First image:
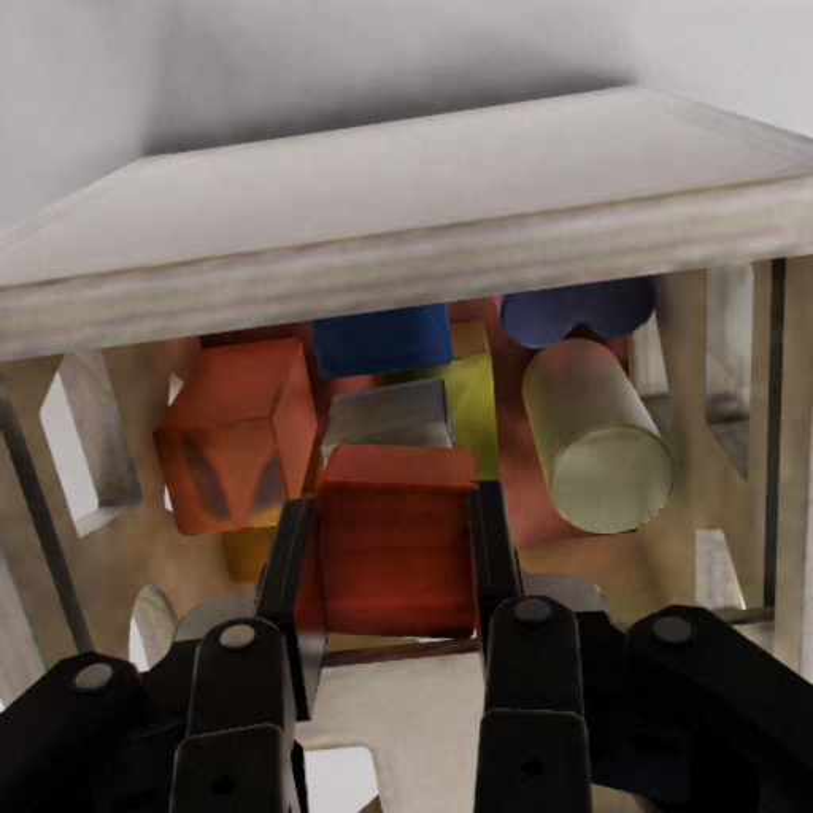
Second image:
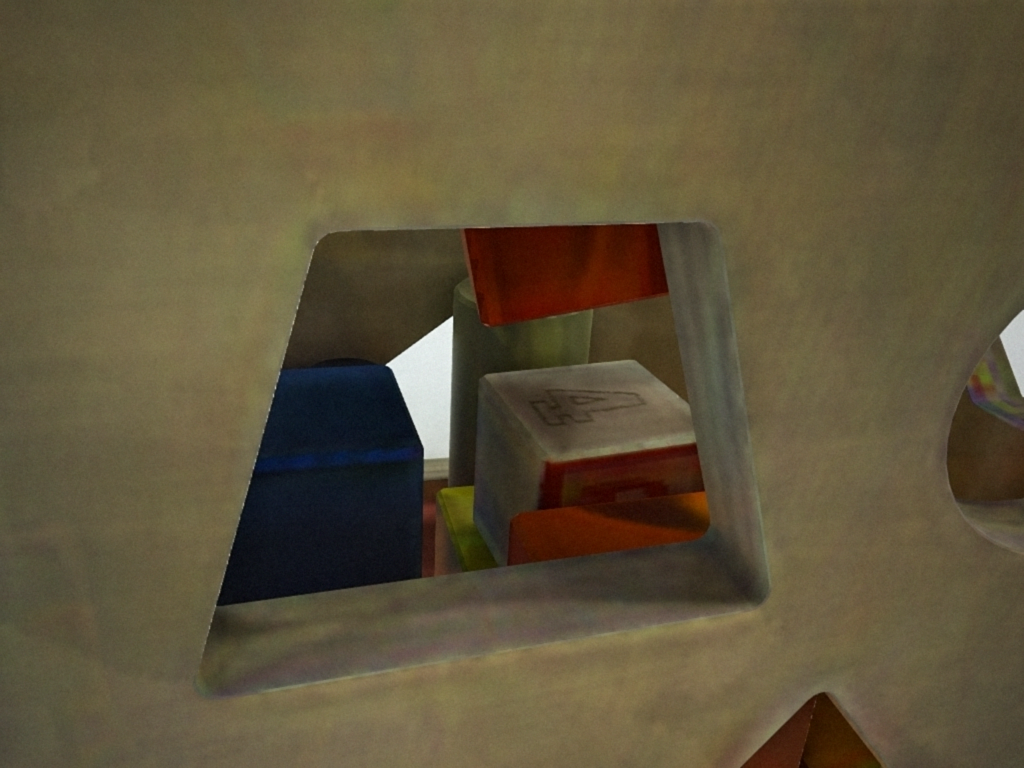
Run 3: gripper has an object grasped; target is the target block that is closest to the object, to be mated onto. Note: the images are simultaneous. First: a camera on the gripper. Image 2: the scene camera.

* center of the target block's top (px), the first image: (390,468)
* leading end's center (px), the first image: (401,512)
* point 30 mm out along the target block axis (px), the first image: (386,538)
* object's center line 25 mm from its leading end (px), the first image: (397,555)
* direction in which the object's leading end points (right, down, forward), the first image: [0.03, -0.20, 0.98]
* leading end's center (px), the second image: (570,276)
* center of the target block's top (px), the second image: (563,405)
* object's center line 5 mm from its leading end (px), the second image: (566,243)
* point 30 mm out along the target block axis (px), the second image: (580,211)
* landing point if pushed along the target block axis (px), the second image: (559,397)
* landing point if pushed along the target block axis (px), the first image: (403,468)
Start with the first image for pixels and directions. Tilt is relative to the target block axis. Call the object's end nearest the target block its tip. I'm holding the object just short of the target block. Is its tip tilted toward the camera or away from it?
Away from the camera.
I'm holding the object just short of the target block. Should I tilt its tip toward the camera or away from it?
Toward the camera.
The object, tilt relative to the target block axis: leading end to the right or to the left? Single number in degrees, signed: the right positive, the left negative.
1
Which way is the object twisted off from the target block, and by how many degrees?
Clockwise, 13°
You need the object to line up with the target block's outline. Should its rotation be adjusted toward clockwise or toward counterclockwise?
It should be adjusted toward counterclockwise.
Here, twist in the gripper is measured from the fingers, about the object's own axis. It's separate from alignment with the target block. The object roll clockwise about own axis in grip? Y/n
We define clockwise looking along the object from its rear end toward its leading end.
yes
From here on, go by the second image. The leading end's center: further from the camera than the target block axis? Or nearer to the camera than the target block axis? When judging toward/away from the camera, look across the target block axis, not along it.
further
